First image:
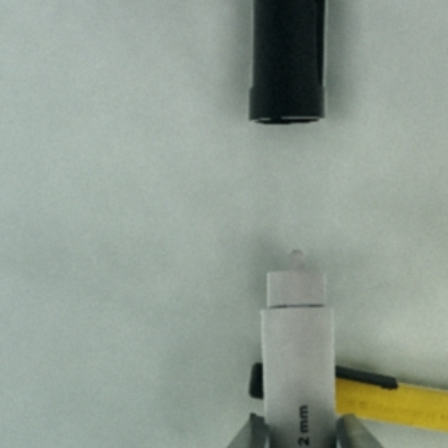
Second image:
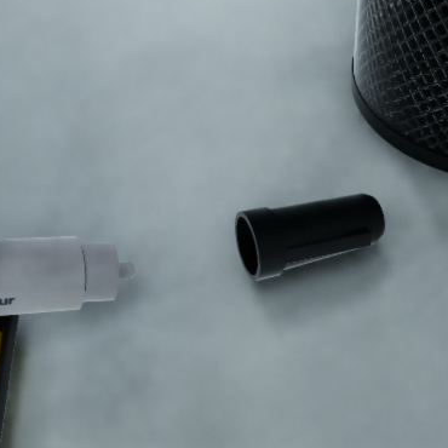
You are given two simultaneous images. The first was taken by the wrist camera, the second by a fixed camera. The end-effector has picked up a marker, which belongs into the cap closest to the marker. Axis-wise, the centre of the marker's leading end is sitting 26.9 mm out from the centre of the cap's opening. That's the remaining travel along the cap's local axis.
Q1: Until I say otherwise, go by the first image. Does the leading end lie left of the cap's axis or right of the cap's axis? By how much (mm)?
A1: 1.5 mm right

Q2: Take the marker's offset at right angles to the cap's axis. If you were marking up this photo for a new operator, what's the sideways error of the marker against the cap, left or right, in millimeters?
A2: Right, 1.5 mm

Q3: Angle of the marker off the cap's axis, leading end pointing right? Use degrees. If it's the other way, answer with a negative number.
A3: -1

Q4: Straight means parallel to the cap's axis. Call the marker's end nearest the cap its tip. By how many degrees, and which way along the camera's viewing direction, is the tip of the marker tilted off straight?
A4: 14° away from the camera

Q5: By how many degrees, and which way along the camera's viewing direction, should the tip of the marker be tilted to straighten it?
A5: 14° toward the camera

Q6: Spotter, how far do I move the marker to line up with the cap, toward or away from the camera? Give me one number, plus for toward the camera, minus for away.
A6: -2.2 mm

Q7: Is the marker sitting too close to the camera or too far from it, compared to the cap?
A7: Too close
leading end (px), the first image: [296, 249]
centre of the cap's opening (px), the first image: [287, 121]
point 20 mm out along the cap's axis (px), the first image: [289, 216]
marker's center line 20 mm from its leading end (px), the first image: [299, 340]
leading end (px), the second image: [135, 269]
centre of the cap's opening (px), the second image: [246, 246]
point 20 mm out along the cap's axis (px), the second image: [164, 265]
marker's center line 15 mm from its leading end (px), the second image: [67, 274]
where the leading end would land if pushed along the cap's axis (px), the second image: [249, 243]
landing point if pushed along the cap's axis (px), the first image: [294, 119]
